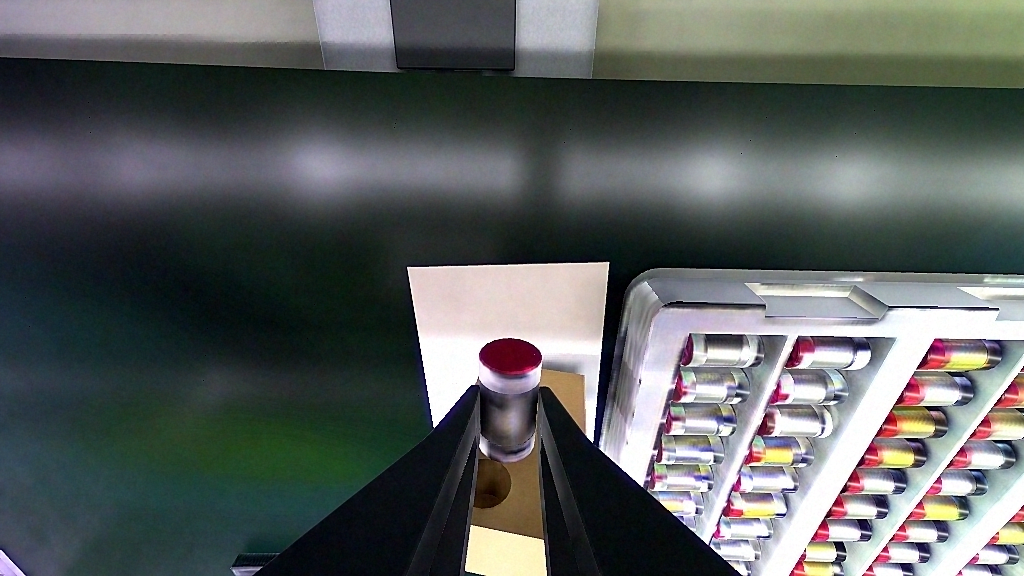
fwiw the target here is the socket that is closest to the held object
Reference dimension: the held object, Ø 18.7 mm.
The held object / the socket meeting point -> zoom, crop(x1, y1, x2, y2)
crop(420, 300, 660, 540)
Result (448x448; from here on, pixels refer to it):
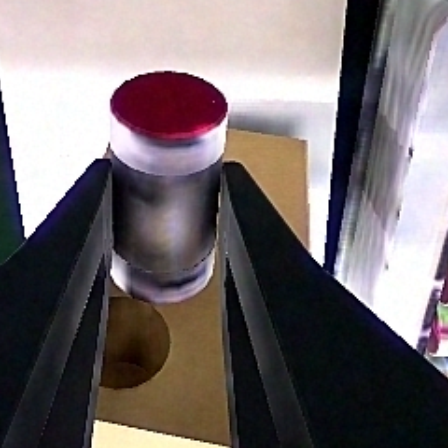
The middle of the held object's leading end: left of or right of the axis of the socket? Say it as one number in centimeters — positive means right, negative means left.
0.66
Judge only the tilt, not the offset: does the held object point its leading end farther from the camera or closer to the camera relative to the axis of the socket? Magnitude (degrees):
3° closer
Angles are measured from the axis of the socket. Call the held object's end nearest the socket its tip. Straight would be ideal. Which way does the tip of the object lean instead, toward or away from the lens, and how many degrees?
Toward the lens, 3°
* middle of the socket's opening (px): [119, 339]
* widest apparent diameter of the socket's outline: 102 px
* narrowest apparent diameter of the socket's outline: 92 px
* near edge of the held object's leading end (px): [159, 306]
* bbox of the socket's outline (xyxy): [69, 296, 170, 389]
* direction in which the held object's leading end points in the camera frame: [-0.05, 0.92, 0.39]
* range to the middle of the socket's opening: 14.6 cm
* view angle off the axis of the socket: 36°
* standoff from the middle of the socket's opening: 2.12 cm
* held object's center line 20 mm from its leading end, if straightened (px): [167, 174]
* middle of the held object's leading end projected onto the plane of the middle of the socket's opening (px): [154, 342]
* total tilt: 3°
